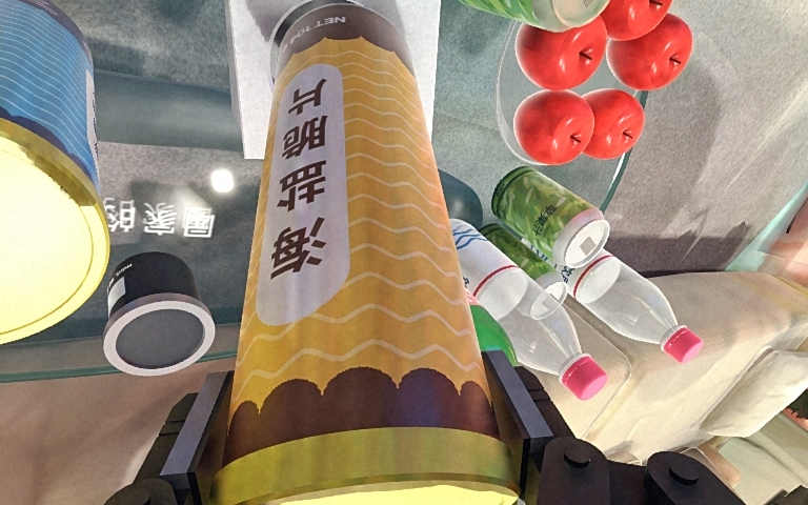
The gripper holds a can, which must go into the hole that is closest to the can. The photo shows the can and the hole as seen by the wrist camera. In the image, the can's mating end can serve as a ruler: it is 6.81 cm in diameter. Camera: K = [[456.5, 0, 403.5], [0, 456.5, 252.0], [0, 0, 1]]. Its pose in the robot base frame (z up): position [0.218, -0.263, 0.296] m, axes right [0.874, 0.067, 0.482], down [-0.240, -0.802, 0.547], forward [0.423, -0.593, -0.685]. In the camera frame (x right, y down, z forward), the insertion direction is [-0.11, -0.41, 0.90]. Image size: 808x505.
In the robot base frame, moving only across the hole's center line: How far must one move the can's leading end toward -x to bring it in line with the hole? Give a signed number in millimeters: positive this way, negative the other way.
6.2
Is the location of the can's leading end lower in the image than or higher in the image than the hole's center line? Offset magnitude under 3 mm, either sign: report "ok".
ok
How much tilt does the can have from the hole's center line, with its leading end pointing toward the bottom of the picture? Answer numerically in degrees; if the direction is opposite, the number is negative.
-26
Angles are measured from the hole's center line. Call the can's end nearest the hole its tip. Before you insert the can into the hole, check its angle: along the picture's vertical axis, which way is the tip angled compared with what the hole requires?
Up
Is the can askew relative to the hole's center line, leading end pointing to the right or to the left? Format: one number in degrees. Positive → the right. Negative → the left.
0
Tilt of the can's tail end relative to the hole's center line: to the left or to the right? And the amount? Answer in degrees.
0°
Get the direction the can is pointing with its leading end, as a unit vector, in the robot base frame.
[0.36, 0.23, -0.90]
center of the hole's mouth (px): (333, 70)
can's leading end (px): (346, 72)
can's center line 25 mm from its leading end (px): (347, 100)
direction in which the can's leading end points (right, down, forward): [-0.11, -0.77, 0.63]
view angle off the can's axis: 29°
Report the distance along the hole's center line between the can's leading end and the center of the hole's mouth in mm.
Can't tell exactly when looking along the axis: probably 11 to 38 mm. A side view would help.
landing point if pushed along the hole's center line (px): (346, 71)
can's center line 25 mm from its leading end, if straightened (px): (345, 75)
